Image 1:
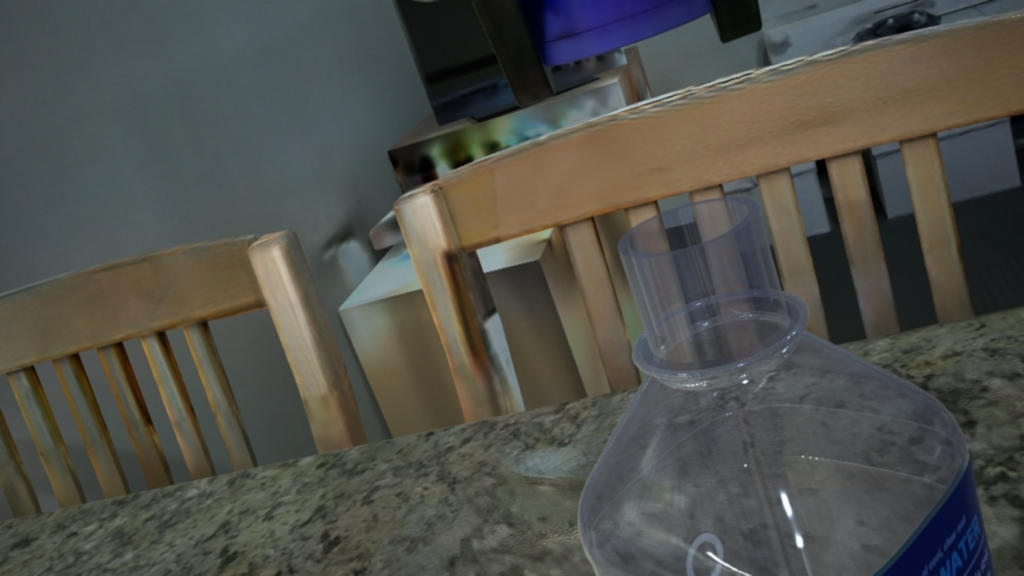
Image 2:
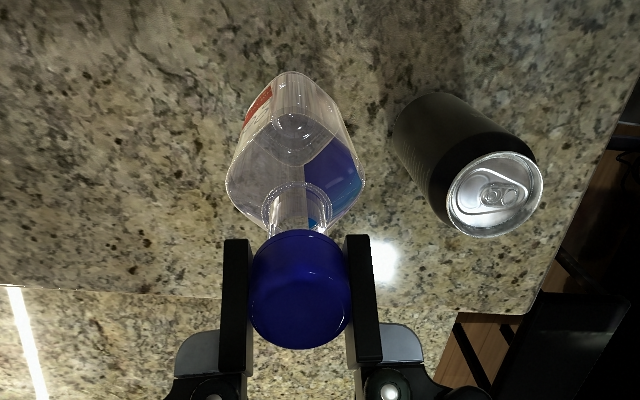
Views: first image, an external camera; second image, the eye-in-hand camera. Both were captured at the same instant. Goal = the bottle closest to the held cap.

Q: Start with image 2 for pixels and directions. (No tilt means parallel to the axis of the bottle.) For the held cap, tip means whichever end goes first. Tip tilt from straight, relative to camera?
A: 2° away from the camera.

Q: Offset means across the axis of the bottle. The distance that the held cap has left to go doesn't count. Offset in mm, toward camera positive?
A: 9.4 mm

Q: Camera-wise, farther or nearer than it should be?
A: Nearer
